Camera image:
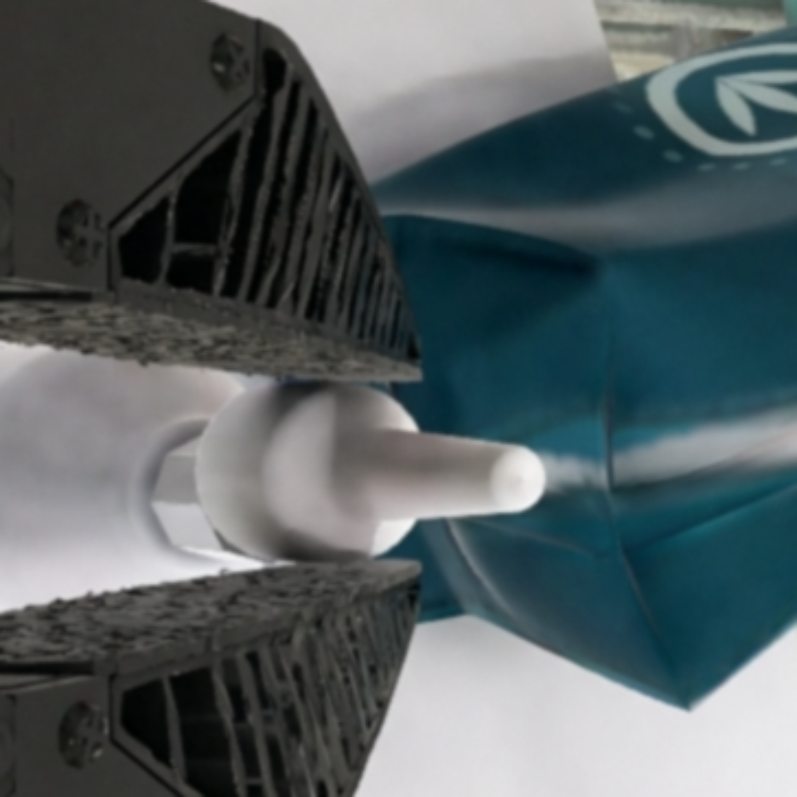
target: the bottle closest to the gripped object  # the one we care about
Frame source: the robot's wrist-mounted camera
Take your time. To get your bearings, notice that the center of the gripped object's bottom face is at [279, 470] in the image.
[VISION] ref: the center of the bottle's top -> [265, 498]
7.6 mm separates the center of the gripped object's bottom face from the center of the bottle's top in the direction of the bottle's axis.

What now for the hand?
Shift the gripped object 3.1 mm toward the bottom of the picture and 2.9 mm away from the viewer. Then slide it straight on.
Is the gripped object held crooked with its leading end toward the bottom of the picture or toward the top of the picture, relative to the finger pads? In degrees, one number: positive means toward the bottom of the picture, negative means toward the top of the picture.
-0.4
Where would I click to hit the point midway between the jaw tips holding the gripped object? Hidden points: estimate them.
[380, 470]
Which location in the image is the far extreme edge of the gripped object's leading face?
[361, 475]
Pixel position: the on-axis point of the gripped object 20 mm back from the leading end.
[386, 474]
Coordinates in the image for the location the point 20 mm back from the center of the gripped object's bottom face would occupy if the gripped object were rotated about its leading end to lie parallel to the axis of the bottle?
[383, 475]
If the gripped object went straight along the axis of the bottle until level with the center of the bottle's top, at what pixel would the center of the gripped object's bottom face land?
[242, 469]
